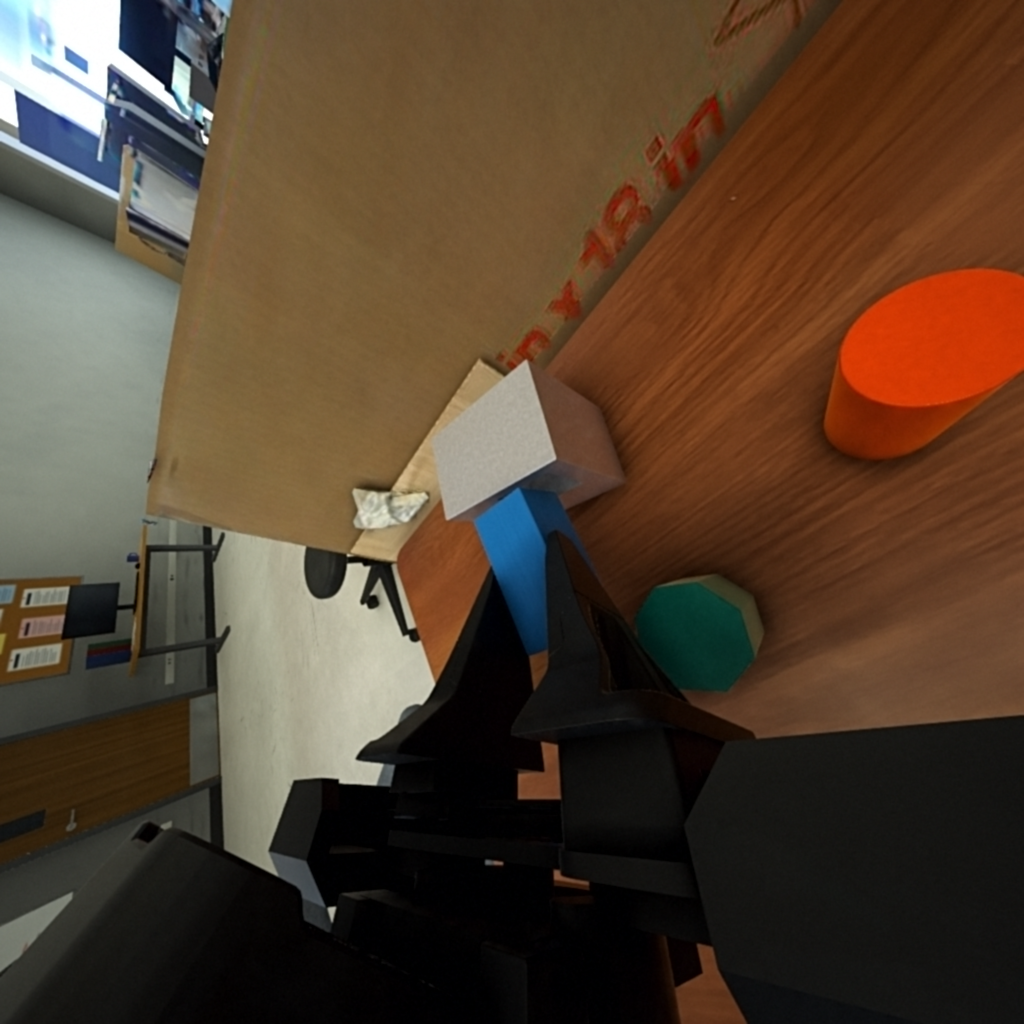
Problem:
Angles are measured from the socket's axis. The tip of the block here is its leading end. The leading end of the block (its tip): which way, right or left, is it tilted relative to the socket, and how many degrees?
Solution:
Left, 10°

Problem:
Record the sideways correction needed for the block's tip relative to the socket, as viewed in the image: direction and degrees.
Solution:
Right, 10°

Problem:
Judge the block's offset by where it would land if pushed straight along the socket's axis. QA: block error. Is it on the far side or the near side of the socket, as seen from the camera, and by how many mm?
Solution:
Near side, 5.6 mm

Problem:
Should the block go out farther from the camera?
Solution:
Yes

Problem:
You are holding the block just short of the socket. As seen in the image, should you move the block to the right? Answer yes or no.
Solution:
Yes
